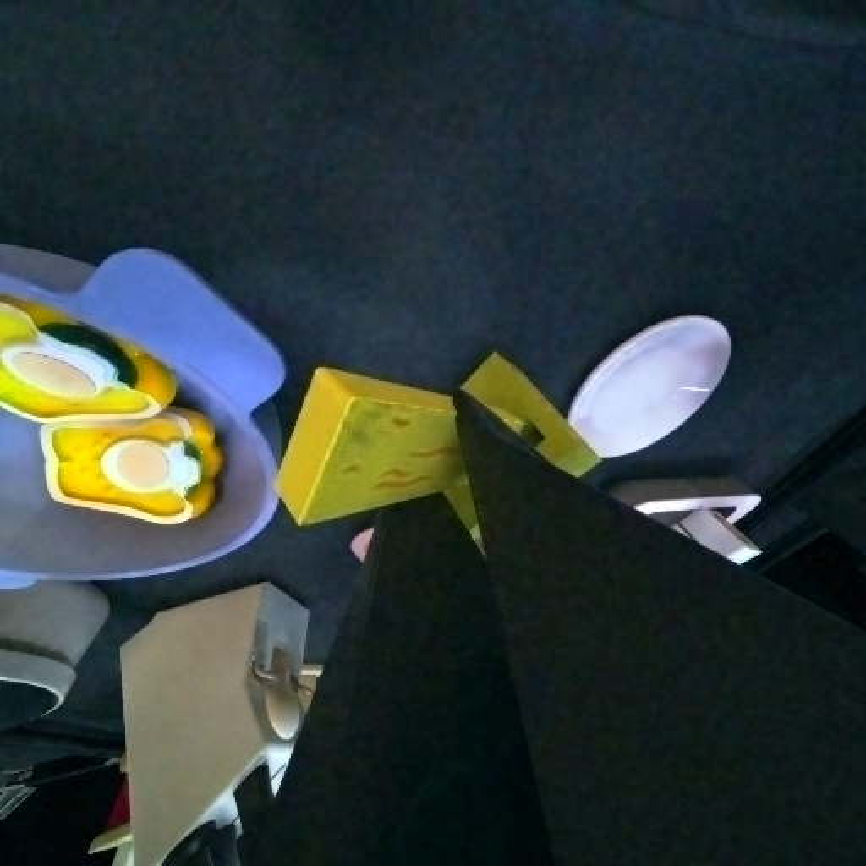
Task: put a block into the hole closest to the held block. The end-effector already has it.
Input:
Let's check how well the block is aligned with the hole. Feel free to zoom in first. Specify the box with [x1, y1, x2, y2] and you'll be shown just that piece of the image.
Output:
[220, 230, 610, 620]
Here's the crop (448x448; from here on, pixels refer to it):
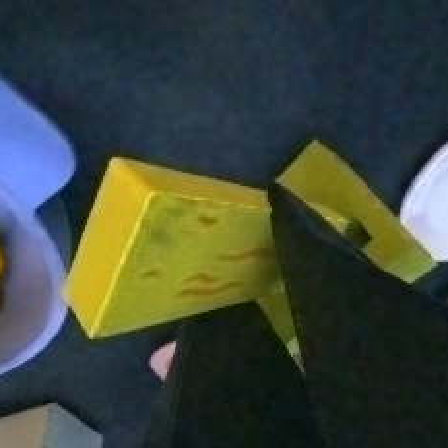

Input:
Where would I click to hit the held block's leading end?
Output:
[316, 245]

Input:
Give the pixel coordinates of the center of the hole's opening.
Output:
[330, 251]

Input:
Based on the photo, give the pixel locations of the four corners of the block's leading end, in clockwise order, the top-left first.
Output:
[323, 204], [351, 221], [309, 286], [285, 266]

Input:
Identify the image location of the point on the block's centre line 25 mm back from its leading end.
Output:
[278, 246]

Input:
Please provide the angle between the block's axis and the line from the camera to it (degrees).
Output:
24 deg

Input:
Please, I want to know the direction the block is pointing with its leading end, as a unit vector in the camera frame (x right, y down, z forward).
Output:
[0.58, 0.02, 0.81]

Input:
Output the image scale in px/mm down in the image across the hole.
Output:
3.0

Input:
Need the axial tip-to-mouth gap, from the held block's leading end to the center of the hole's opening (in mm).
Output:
5 mm

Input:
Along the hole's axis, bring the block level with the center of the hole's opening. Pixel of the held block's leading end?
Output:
[324, 249]

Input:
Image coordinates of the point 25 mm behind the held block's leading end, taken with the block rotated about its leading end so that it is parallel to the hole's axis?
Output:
[268, 224]

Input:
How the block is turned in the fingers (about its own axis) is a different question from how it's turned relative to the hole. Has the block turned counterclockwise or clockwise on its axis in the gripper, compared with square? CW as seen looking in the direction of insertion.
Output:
Counterclockwise

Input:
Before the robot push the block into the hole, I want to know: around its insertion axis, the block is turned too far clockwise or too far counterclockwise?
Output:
Too far counterclockwise

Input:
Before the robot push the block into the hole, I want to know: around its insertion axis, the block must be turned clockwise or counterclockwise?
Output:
Clockwise

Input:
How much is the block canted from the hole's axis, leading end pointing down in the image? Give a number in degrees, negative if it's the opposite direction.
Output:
-10

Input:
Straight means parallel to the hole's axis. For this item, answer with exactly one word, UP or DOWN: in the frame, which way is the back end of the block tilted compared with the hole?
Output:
DOWN

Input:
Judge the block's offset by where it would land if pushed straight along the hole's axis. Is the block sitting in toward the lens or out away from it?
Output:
out

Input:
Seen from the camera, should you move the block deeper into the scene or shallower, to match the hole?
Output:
Shallower

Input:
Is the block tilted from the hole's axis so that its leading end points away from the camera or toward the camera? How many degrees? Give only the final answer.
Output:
Away, 13 deg

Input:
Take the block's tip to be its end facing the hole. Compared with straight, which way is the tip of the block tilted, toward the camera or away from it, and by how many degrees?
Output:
Away from the camera, 13°
